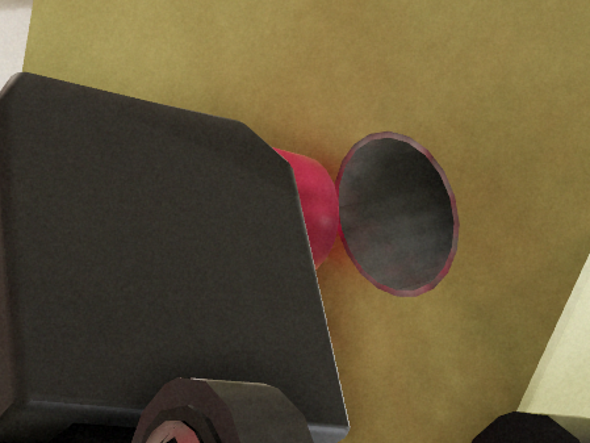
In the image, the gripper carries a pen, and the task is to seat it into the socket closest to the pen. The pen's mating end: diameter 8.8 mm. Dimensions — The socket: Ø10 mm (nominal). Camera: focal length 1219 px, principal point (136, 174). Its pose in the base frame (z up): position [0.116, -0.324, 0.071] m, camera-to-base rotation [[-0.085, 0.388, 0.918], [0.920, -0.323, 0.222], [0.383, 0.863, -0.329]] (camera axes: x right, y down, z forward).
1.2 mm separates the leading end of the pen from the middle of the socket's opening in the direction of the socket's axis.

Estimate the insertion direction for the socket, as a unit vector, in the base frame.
[0.39, 0.92, 0.00]
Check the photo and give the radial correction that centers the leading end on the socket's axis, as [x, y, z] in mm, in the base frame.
[-5.2, 2.2, 3.0]
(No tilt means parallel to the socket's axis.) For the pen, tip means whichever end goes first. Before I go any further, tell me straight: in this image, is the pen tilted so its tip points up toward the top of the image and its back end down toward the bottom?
No
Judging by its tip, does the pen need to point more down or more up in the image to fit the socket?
up
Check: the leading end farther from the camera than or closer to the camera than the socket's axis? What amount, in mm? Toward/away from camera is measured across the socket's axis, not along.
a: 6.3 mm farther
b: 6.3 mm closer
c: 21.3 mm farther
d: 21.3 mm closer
a
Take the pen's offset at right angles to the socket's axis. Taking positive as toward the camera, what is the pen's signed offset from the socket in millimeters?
-6.3 mm
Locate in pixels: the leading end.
(312, 216)
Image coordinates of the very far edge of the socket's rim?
(340, 226)
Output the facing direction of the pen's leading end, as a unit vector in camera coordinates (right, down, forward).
[0.84, 0.05, 0.54]
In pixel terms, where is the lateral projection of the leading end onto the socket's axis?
(380, 217)
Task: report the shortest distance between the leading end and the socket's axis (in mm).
6.4 mm
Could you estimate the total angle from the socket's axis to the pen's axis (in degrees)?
12°
